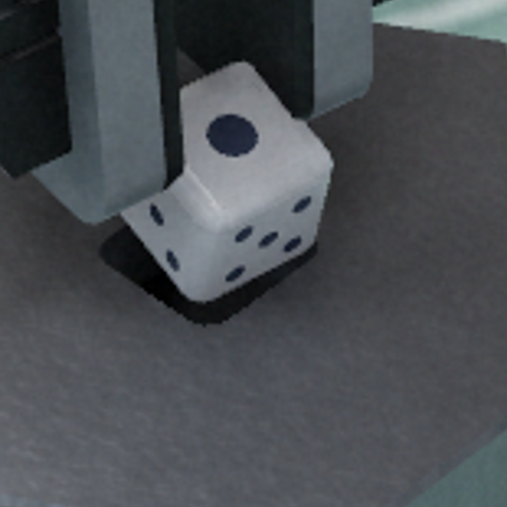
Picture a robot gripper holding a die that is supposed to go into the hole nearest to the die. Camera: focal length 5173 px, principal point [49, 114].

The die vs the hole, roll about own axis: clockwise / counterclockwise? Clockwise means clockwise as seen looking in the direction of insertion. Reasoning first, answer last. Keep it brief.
Across its bottom, its midline runs from [147, 260] to [276, 194]
Matched to the hole, that would run from [156, 269] to [268, 185]
So it's rolled about 10° clockwise
Final answer: clockwise

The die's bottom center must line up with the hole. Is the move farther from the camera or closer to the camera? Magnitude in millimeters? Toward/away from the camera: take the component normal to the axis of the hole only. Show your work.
Bottom at [212, 227], hole at [208, 249]
Gap along the axis ≈ 2.1 mm
Pushed straight in, it lands at [213, 248]
Its miss has a component of 0.2 px farther from the camera
Scale that way ≈ 9.49 px/mm
Offset = 0.2 / 9.49 = 0.0 mm
Final answer: 0.0 mm

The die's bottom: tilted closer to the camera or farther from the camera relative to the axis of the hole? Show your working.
Bottom at [212, 227]
10 mm back along its center line: [229, 147]
If it were straight, that would be at [208, 123]
The difference has a component of 21.0 px closer to the camera
At about 9.49 px/mm, that's 21.0 / 9.49 = 2.2 mm
Its top leans asin(2.2 / 10) = 13° that way, so its bottom points farther from the camera
Final answer: farther

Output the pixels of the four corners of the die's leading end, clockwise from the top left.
[103, 203], [231, 138], [322, 250], [192, 317]

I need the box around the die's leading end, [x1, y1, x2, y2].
[103, 138, 322, 317]

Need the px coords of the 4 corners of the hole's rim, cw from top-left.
[87, 251], [208, 167], [329, 246], [208, 333]

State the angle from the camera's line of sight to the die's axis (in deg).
35 deg
